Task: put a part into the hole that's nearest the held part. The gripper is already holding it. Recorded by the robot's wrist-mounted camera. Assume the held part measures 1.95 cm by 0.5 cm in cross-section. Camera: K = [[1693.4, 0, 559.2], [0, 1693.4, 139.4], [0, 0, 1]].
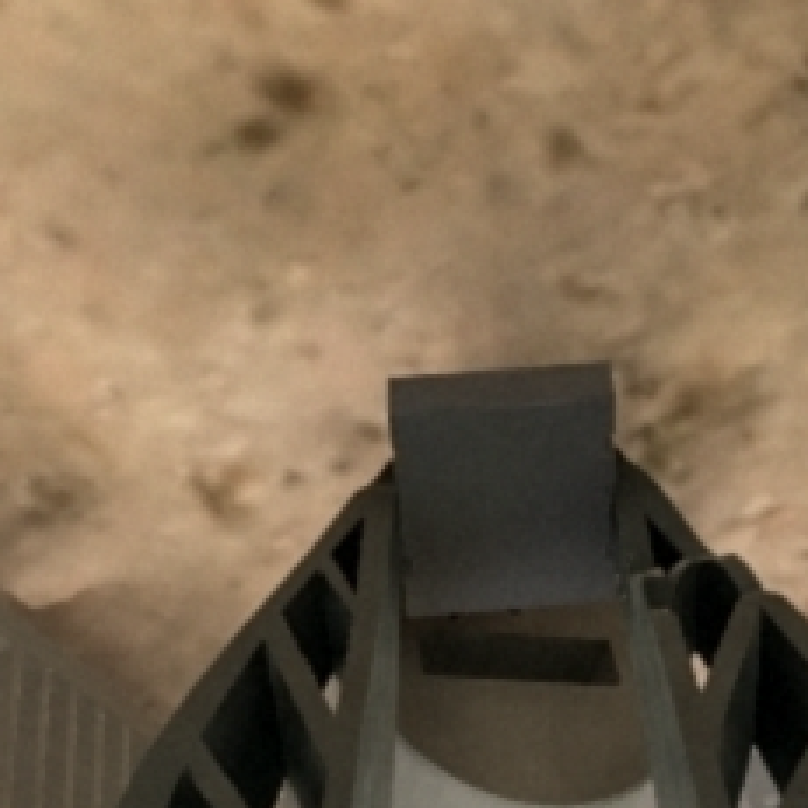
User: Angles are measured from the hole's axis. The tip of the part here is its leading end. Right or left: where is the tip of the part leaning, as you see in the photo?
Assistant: right

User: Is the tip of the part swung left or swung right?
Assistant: It's swung right.

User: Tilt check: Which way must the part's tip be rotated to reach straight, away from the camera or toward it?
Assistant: The tip must be rotated 8° toward the camera.

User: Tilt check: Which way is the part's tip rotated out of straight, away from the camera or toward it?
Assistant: The tip is rotated 8° away from the camera.

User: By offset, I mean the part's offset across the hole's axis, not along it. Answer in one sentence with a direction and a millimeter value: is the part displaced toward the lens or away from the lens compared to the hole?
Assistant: It is displaced 1.6 mm away from the lens.

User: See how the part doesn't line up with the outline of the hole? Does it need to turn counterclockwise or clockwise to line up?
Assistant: counterclockwise

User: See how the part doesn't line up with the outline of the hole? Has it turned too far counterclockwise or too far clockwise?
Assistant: clockwise

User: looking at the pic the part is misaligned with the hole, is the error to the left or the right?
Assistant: to the left

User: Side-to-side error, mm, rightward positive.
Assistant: -2.6 mm
